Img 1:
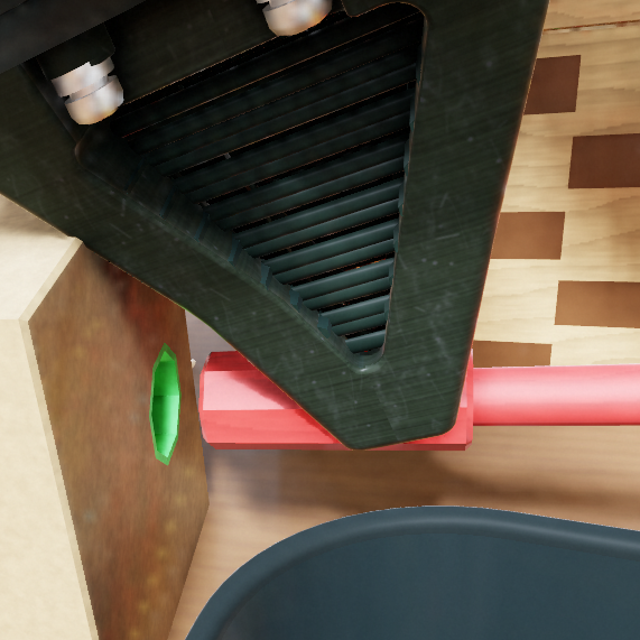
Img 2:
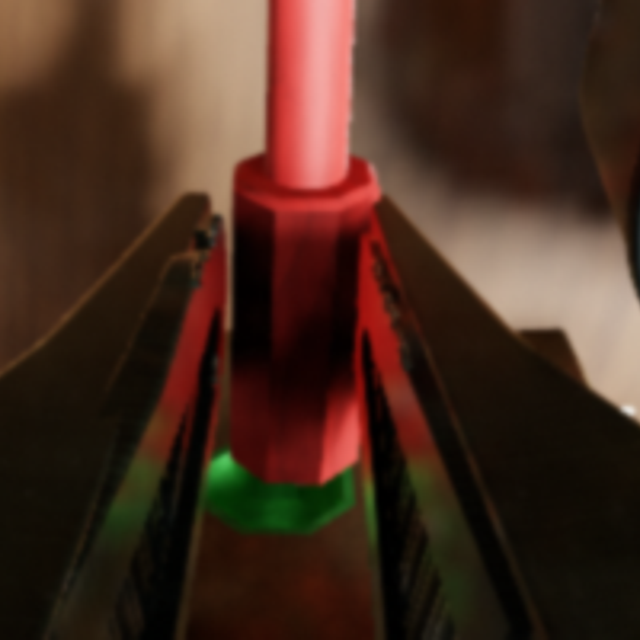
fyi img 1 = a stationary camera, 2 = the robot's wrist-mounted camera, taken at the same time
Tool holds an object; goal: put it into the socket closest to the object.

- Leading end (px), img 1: (208, 401)
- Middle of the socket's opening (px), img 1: (166, 404)
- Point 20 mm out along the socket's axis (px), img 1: (297, 406)
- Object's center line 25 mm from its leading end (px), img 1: (385, 398)
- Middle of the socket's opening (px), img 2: (275, 482)
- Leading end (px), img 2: (293, 448)
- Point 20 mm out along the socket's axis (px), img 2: (283, 351)
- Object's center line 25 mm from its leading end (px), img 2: (301, 267)
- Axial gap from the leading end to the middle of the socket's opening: 0.72 cm
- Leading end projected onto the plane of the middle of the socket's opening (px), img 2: (289, 493)
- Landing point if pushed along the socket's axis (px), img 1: (162, 400)

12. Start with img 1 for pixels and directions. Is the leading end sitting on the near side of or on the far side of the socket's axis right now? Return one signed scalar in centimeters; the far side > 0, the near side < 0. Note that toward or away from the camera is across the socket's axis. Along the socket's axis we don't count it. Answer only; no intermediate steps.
-0.24

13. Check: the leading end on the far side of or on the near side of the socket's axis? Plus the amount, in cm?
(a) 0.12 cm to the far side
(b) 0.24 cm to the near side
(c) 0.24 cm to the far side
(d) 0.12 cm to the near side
b

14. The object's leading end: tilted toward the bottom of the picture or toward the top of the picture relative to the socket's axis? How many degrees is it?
Down, 1°
